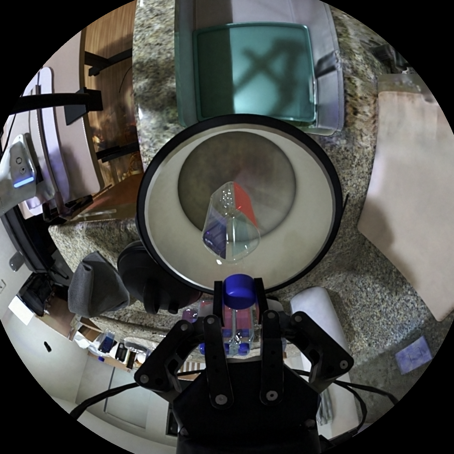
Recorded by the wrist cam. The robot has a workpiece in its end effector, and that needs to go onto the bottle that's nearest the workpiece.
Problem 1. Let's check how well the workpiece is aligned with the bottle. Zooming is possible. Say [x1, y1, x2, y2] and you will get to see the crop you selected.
[200, 240, 300, 340]
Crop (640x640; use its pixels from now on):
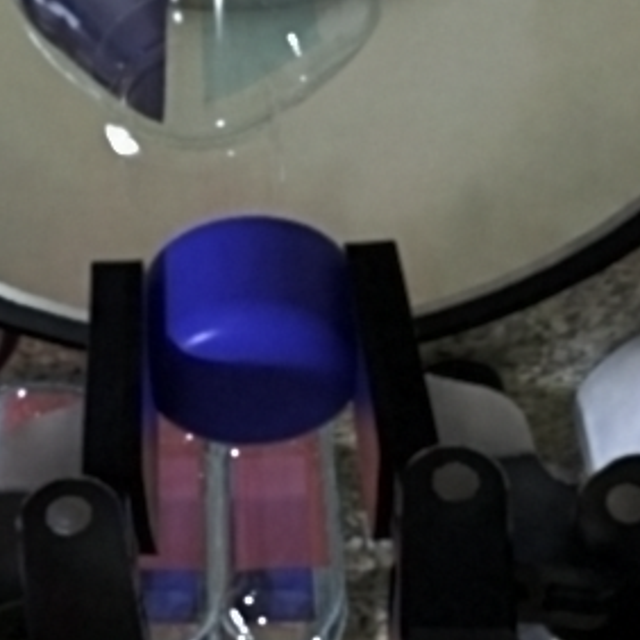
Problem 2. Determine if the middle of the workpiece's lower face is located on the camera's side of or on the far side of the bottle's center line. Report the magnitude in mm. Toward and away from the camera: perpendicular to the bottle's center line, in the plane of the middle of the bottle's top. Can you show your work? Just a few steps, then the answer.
Leading end at [249, 290], bottle at [203, 177]
Gap along the axis ≈ 16.7 mm
Pushed straight on, it lands at [244, 207]
Its miss has a component of 32.0 px away from the camera
Scale that way ≈ 4.29 px/mm
Offset = 32.0 / 4.29 = 7.5 mm
=> far side, 7.5 mm
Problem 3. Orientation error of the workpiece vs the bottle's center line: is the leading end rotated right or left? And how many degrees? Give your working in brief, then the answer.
Leading end at [249, 290]
20 mm back along its center line: [254, 395]
If it were straight, that would be at [255, 403]
The difference has a component of 1.0 px left
At about 7.42 px/mm, that's 1.0 / 7.42 = 0.1 mm
Its back end leans asin(0.1 / 20) = 0° that way
=> 0°
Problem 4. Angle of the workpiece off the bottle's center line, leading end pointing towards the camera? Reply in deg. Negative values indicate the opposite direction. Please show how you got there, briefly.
If it were straight, the workpiece would be seen about 53° from end-on
It's seen about 47° from end-on
Its back end leans 53 - 47 = 6° towards the camera, so its leading end points away from the camera
=> -6
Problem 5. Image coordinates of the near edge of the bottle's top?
[199, 117]
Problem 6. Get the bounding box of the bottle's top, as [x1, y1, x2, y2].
[119, 117, 285, 230]
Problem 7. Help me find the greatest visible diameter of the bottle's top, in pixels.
166 px
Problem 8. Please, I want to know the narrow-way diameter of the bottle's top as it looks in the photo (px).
113 px
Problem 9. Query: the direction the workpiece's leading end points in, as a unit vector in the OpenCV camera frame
[0.02, -0.46, 0.89]
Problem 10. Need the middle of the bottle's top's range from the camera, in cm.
16.8 cm
